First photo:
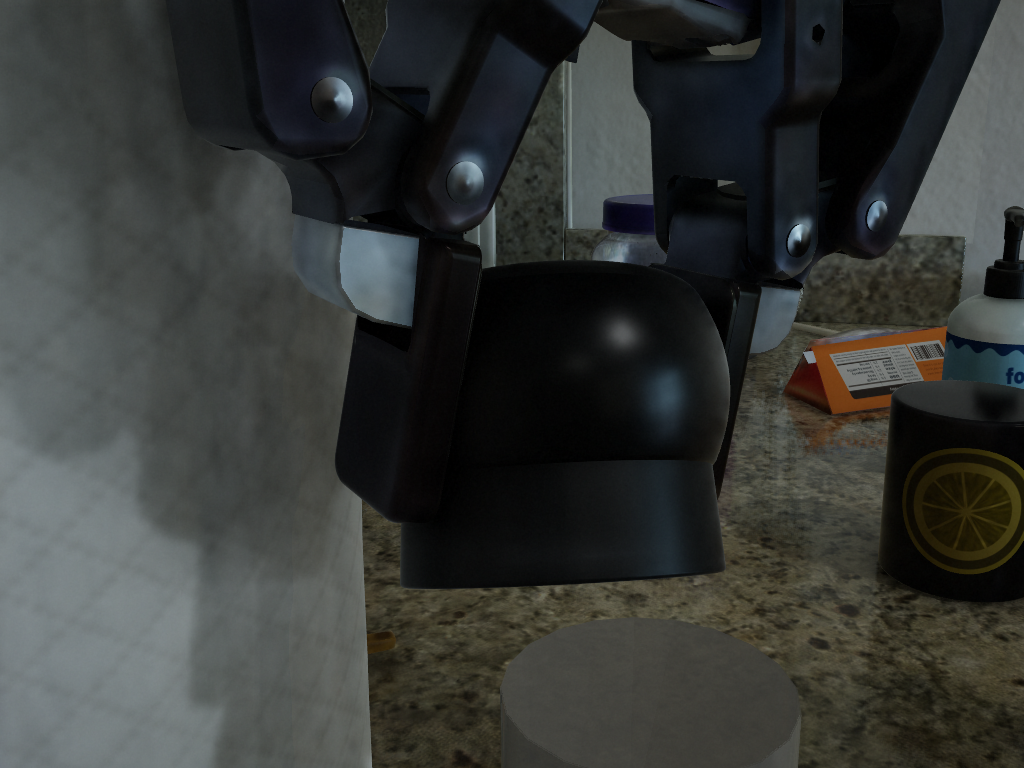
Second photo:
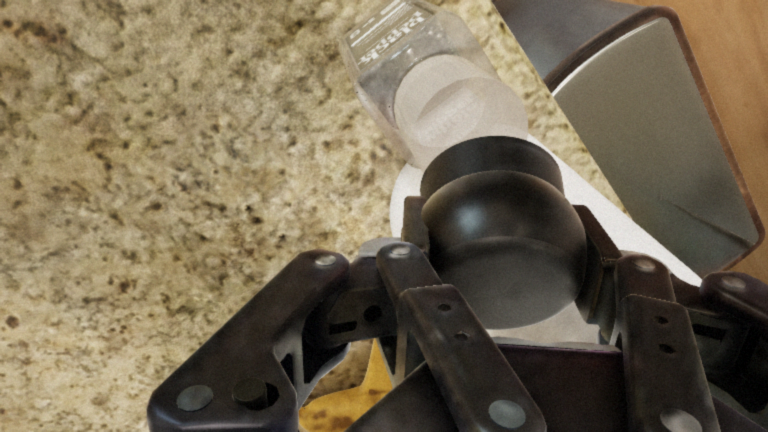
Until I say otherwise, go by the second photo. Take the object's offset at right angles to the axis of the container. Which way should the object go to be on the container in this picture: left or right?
left
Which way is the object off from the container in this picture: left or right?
right
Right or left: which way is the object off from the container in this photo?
It's off to the right.
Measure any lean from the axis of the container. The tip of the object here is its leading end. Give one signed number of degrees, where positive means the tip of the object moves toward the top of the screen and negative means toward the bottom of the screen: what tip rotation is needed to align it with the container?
-21
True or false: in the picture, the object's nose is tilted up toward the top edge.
True
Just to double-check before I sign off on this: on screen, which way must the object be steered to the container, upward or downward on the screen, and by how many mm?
Upward, 15 mm
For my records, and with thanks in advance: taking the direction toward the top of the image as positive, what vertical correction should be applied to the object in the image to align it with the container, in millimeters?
+15 mm
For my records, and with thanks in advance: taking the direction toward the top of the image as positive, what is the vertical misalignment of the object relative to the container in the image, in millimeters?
-15 mm
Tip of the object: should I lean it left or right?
Left.
